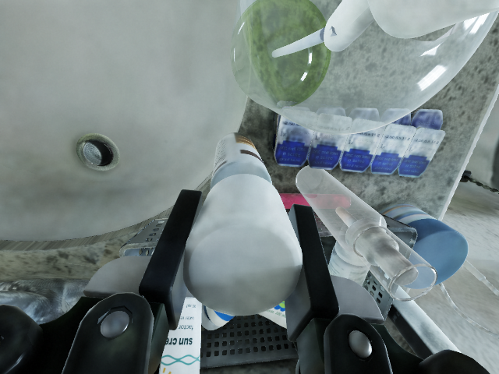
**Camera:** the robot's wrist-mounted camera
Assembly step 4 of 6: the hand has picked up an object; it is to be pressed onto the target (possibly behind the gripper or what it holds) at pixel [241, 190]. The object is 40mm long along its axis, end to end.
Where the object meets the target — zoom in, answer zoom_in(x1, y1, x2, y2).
zoom_in(130, 90, 370, 330)
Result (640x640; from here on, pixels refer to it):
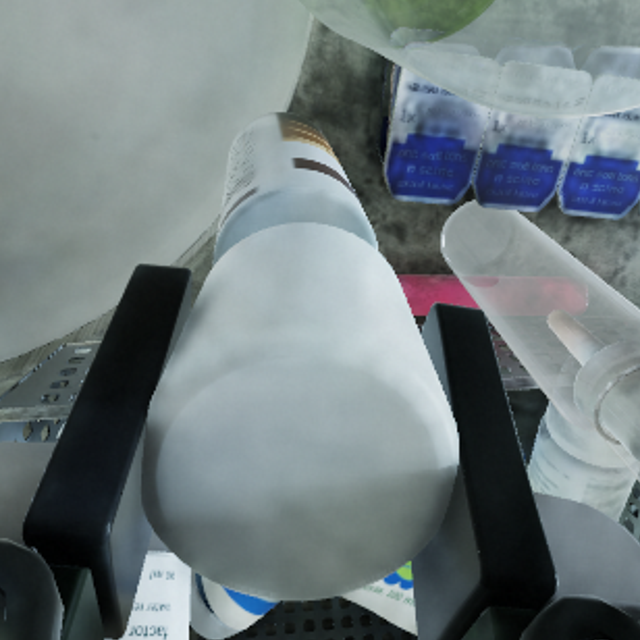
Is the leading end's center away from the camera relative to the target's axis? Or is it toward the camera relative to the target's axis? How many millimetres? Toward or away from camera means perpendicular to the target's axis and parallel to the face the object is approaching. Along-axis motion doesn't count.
toward, 2.3 mm
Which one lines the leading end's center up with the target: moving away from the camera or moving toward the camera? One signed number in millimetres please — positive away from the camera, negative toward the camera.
2.3
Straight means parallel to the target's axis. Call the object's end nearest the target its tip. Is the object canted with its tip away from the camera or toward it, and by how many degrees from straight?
Tip away from the camera, 7°
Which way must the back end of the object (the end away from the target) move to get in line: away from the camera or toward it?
Away from the camera
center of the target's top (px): (296, 266)
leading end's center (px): (301, 321)
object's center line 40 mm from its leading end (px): (298, 484)
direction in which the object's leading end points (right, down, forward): [-0.02, -0.31, 0.95]
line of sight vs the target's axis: 25 degrees
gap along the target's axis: 26.4 mm
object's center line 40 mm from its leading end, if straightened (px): (328, 517)
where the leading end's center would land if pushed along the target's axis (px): (292, 256)
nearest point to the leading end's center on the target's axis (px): (306, 332)
